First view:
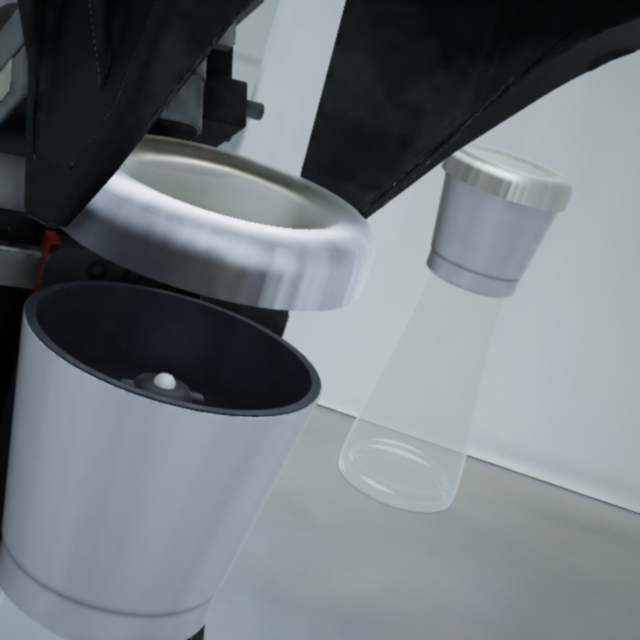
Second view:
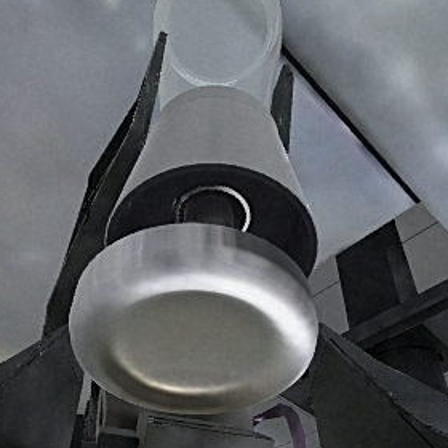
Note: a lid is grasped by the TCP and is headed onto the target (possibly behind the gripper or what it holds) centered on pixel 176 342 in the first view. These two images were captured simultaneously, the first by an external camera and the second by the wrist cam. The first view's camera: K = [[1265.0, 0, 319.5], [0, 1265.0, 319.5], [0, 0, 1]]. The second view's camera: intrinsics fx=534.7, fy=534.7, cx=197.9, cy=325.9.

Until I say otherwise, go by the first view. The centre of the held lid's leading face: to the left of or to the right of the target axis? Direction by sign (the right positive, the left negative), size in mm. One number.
0.5
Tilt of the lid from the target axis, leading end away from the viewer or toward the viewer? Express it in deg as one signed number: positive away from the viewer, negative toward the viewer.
1
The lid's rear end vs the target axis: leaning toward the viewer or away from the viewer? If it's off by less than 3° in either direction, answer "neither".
neither
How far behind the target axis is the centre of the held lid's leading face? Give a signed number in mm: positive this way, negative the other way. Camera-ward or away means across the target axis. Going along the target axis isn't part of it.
6.2
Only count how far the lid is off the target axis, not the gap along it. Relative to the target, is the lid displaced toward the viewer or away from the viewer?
Away from the viewer
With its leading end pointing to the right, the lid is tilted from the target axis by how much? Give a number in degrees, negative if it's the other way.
1
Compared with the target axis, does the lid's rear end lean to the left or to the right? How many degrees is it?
1° left
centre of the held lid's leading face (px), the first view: (209, 243)
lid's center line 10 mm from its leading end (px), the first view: (222, 197)
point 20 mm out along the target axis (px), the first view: (204, 251)
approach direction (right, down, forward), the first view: [-0.30, 0.90, 0.30]
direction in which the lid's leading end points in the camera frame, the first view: [-0.29, 0.90, 0.31]
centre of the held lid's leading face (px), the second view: (193, 317)
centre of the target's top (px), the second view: (211, 255)
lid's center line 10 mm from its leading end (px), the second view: (193, 345)
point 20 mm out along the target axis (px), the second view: (209, 306)
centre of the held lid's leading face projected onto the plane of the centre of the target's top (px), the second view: (196, 267)
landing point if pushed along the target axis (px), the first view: (182, 333)
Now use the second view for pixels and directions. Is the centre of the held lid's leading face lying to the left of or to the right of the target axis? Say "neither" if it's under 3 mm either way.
left
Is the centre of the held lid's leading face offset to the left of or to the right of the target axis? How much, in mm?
4.2 mm left
